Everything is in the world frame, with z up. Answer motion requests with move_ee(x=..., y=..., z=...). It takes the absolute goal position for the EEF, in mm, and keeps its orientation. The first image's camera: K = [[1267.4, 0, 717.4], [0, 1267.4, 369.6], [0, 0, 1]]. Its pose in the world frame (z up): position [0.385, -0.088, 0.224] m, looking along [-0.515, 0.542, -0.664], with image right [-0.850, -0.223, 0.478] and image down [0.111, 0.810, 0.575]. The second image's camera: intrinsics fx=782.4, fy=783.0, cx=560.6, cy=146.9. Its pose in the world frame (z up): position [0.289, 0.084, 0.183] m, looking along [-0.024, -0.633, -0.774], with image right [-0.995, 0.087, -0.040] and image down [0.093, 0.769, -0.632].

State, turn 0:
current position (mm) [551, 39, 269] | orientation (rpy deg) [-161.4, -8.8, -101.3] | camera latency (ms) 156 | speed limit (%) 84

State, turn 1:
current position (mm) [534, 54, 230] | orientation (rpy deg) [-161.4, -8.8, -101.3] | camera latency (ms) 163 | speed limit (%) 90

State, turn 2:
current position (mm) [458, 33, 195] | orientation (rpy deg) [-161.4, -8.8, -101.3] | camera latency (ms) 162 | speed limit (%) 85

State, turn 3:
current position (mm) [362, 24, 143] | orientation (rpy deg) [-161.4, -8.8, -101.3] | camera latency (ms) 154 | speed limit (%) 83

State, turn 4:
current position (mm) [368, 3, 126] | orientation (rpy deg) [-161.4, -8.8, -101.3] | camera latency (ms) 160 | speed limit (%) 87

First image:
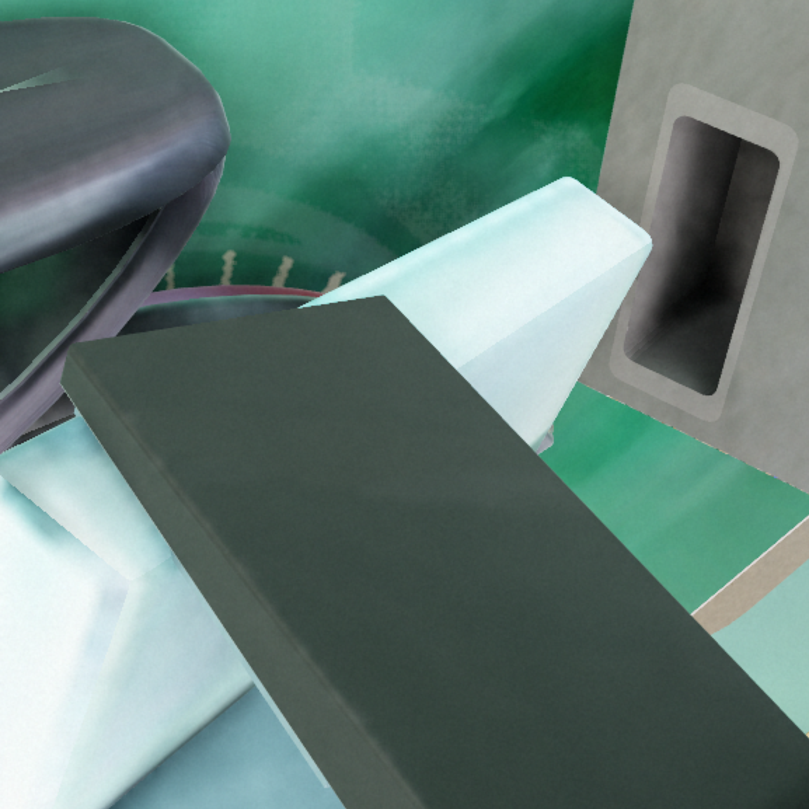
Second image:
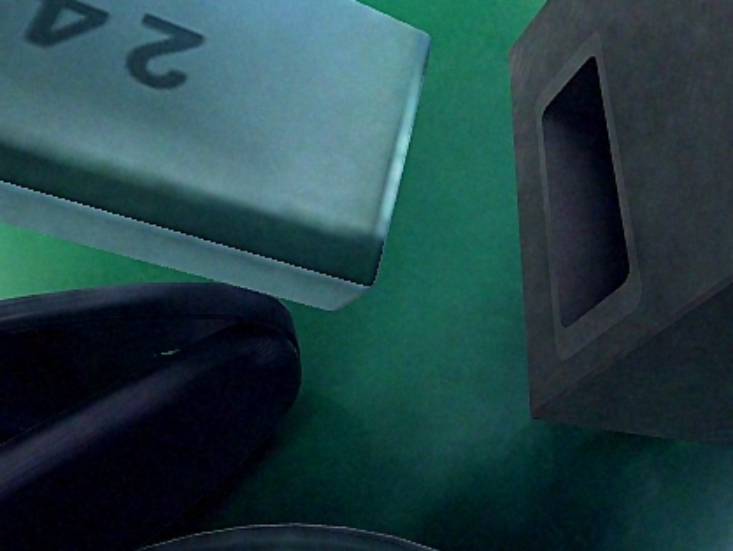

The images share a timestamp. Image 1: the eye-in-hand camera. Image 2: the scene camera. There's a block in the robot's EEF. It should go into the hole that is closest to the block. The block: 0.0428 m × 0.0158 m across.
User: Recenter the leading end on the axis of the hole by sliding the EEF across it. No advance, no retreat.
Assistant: move_ee(x=363, y=2, z=133)
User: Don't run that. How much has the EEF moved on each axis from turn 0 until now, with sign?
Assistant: [-183, -36, -143]
